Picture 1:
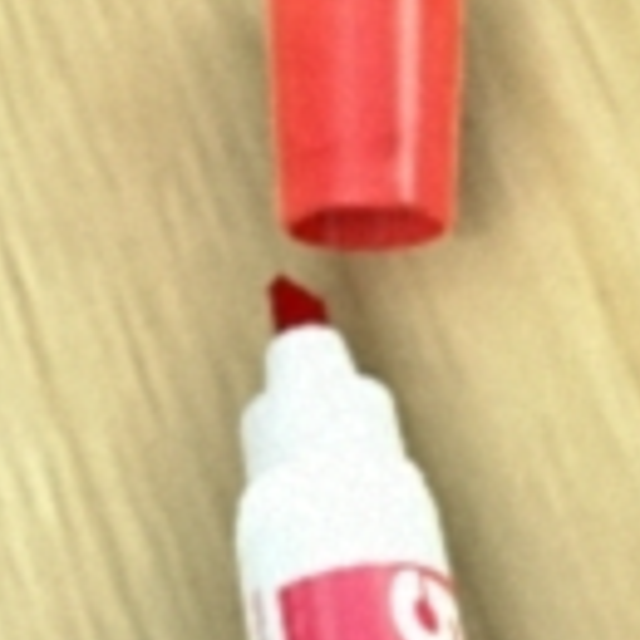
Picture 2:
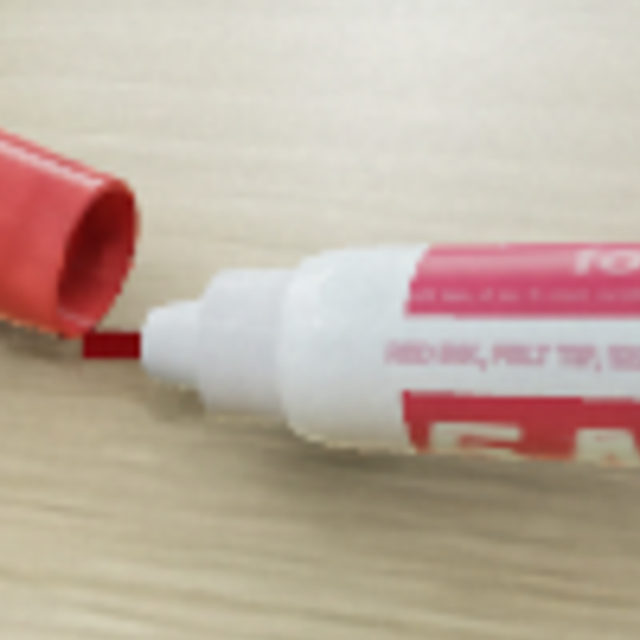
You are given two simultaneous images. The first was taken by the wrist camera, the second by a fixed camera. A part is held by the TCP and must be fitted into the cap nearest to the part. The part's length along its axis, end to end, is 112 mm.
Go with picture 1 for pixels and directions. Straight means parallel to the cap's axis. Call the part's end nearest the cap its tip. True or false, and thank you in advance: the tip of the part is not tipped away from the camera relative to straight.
False
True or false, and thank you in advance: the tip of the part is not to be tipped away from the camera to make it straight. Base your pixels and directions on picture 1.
True
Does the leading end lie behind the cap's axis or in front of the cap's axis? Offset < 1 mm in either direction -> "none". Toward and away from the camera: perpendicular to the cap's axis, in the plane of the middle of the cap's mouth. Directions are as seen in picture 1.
behind
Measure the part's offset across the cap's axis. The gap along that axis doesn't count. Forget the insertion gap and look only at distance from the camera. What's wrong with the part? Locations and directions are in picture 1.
Too far from the camera.
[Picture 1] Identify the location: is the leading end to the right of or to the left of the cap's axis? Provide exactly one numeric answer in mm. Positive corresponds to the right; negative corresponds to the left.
-7.0
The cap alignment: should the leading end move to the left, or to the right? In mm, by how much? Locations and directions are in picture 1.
right, 7.0 mm
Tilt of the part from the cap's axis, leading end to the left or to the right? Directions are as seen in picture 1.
left
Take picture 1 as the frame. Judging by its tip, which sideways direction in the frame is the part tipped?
Left
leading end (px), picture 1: (285, 281)
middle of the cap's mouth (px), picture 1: (366, 228)
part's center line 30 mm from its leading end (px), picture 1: (339, 598)
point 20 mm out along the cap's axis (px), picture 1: (367, 457)
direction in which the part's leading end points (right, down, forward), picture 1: [-0.19, -0.81, 0.55]
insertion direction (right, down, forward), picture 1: [-0.02, -0.95, 0.33]
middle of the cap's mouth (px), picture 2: (96, 261)
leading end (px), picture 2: (87, 344)
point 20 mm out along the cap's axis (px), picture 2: (290, 331)
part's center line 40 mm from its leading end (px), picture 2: (545, 352)
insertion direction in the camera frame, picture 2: [-0.82, -0.39, 0.43]
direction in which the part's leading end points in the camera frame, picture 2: [-0.87, -0.09, 0.49]
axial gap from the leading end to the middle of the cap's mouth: 3.7 mm
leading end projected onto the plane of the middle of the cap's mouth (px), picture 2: (53, 330)
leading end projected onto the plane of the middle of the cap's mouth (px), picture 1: (285, 241)
